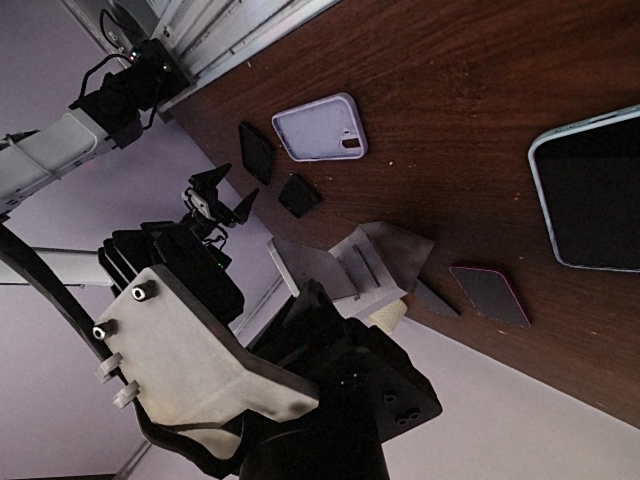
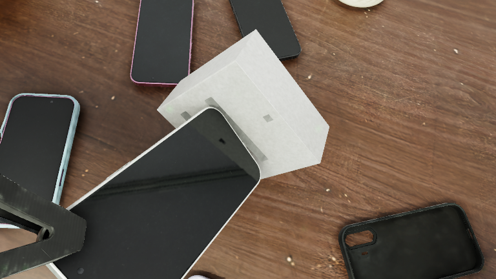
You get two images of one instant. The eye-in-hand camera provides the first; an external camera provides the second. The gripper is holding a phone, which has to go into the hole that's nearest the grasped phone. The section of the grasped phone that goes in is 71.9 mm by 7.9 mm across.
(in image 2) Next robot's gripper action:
Swing the phone's tail end 14° right and 6° away from the camera, pivoting on its leading end. Twist it 4° clockwise, as seen from its tail end. Move the phone 3.5 mm left and 1.8 mm towards the camera. Then guide it straight in.

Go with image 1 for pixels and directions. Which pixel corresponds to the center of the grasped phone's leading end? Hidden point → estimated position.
(343, 273)

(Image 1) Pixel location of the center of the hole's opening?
(346, 277)

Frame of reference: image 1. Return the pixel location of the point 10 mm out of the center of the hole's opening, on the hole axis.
(343, 275)

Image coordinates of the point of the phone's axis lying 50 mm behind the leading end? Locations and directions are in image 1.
(329, 273)

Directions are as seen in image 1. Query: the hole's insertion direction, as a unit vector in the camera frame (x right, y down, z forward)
[0.55, 0.34, 0.76]

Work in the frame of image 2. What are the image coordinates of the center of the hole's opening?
(237, 131)

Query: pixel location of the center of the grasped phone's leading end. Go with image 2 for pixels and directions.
(237, 140)

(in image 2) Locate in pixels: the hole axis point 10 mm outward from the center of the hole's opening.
(233, 139)

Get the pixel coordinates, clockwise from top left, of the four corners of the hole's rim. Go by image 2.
(204, 100), (211, 96), (268, 159), (261, 161)

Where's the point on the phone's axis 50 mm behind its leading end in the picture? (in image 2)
(200, 176)

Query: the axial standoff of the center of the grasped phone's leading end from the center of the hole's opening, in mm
7.1 mm

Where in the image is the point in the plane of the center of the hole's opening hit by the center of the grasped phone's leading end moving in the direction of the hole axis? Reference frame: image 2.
(241, 134)

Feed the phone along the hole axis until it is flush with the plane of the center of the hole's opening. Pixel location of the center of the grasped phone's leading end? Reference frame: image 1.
(345, 274)
